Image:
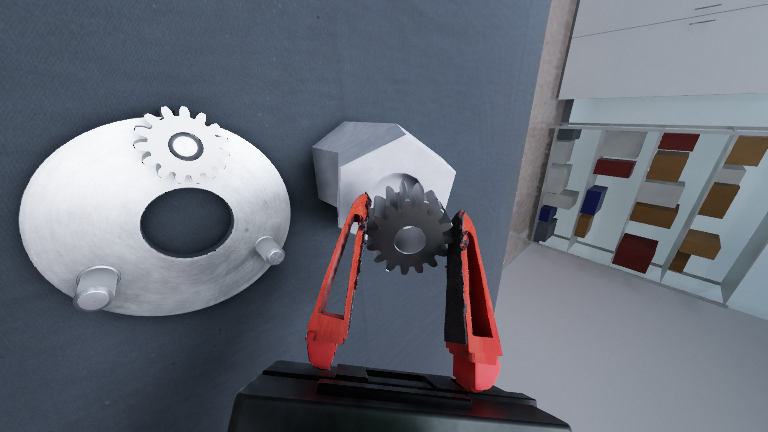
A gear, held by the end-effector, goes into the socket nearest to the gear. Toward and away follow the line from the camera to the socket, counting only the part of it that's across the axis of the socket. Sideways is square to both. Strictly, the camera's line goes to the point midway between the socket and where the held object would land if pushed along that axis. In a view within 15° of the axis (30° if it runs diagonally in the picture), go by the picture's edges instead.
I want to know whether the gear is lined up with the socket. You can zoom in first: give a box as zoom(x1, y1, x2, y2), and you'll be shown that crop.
zoom(290, 70, 490, 270)
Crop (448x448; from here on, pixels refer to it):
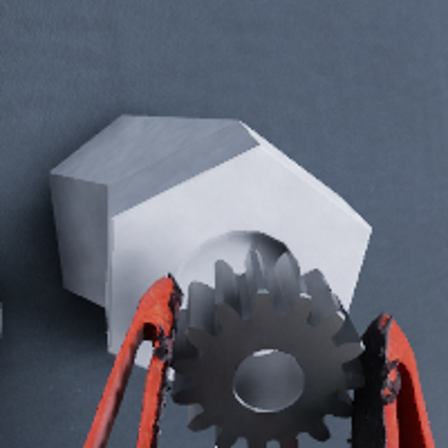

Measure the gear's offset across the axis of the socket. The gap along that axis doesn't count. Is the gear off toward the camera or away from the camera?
toward the camera

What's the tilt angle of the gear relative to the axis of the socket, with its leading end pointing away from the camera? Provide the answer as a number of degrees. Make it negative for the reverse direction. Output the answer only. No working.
10.5

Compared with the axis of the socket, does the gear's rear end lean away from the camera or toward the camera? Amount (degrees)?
toward, 10.5°

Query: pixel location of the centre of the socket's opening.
(237, 292)

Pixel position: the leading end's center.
(258, 328)

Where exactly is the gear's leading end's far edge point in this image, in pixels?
(285, 393)

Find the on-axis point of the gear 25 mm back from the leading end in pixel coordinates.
(268, 380)

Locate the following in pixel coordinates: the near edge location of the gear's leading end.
(228, 254)

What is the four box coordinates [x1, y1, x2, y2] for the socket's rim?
[171, 230, 301, 346]

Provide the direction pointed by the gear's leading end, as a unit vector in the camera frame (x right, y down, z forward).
[-0.01, -0.45, 0.89]

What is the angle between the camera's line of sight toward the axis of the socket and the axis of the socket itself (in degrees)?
32.9°

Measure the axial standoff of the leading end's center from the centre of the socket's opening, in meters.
0.0452 m

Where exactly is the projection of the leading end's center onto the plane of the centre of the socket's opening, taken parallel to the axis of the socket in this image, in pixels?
(223, 250)

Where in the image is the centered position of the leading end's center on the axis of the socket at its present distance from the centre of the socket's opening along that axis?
(273, 375)
